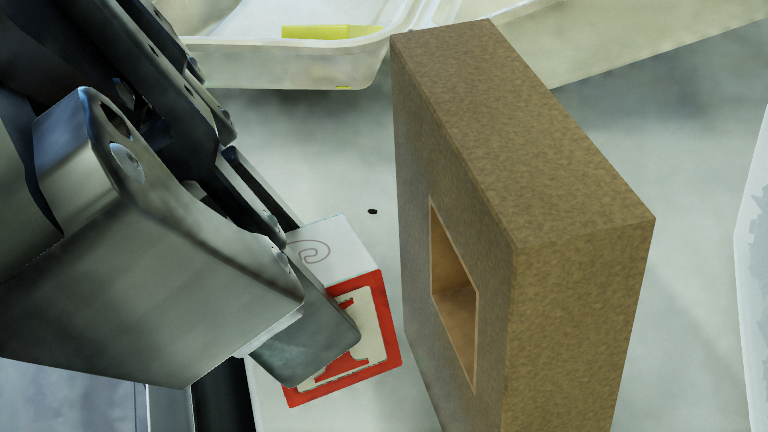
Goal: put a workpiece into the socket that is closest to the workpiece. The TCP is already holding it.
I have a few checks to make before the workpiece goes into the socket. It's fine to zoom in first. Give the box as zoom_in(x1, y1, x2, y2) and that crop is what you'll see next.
zoom_in(220, 32, 620, 432)
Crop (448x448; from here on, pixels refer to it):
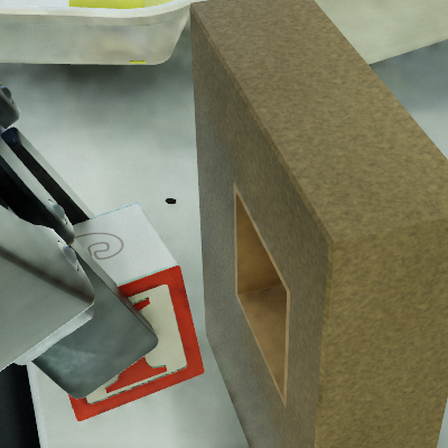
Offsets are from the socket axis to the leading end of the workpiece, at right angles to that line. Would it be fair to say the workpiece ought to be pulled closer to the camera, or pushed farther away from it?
pulled
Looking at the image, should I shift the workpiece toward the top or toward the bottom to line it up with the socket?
Shift it toward the bottom of the image.
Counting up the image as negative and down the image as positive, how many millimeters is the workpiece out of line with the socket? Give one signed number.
-6.1 mm
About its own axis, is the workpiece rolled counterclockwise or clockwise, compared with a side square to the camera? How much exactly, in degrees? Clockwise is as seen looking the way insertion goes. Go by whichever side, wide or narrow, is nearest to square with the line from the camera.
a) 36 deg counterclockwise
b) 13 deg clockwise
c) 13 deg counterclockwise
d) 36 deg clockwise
d
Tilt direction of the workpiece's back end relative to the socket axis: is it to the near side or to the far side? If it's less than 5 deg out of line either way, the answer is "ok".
ok
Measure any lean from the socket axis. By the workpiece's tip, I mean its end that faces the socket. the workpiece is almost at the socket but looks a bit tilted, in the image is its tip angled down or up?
its tip is angled up.
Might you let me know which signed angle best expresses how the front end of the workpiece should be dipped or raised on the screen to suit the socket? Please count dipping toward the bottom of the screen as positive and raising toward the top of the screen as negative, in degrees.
+8°
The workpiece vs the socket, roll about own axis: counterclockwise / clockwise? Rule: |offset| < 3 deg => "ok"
counterclockwise
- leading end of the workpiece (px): [170, 284]
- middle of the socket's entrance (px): [259, 293]
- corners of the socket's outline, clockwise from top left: [235, 191], [287, 292], [283, 398], [237, 295]
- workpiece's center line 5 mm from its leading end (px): [150, 292]
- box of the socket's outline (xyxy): [235, 191, 287, 398]
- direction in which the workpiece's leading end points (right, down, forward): [0.93, -0.32, 0.19]
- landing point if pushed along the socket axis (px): [237, 269]
